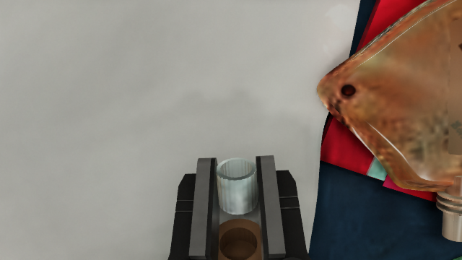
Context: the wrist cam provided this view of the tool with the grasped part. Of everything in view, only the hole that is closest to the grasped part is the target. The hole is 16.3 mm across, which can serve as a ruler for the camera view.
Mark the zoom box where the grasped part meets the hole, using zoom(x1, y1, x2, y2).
zoom(170, 130, 300, 260)
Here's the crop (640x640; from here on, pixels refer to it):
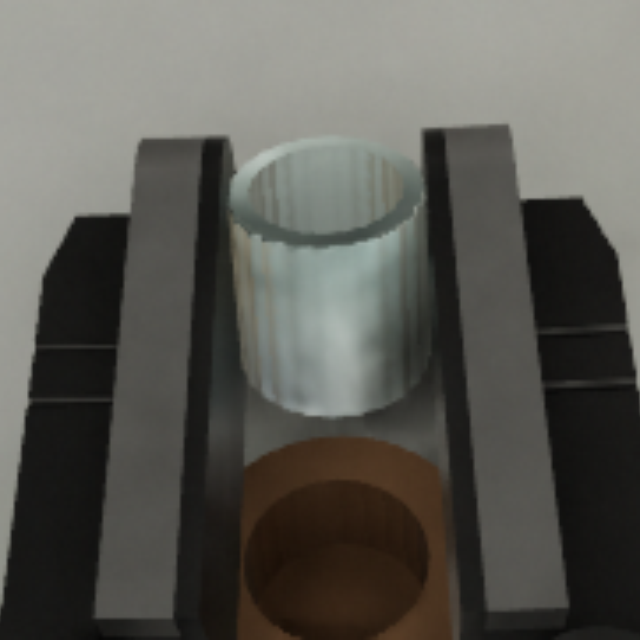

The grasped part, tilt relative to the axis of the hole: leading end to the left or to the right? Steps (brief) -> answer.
Leading end at (336, 357)
10 mm back along its center line: (330, 257)
If it were straight, that would be at (328, 271)
The difference has a component of 3.8 px to the right
At about 12.68 px/mm, that's 3.8 / 12.68 = 0.3 mm
Its tail end leans asin(0.3 / 10) = 2° that way, so its leading end points to the left
Answer: left

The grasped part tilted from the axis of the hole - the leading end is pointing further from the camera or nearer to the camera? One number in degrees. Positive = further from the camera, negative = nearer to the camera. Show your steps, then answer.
Leading end at (336, 357)
10 mm back along its center line: (330, 257)
If it were straight, that would be at (328, 271)
The difference has a component of 15.3 px further from the camera
At about 9.27 px/mm, that's 15.3 / 9.27 = 1.7 mm
Its tail end leans asin(1.7 / 10) = 10° that way, so its leading end points nearer to the camera
Answer: -10

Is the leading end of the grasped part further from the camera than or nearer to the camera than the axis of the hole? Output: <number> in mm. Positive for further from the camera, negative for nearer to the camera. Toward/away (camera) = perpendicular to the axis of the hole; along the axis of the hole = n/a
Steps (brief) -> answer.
Leading end at (336, 357), hole at (336, 558)
Gap along the axis ≈ 21.0 mm
Pushed straight in, it lands at (352, 514)
Its miss has a component of 42.1 px further from the camera
Scale that way ≈ 9.78 px/mm
Offset = 42.1 / 9.78 = 4.3 mm
Answer: 4.3
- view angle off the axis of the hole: 34 degrees
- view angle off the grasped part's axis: 50 degrees
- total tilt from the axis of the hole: 10 degrees
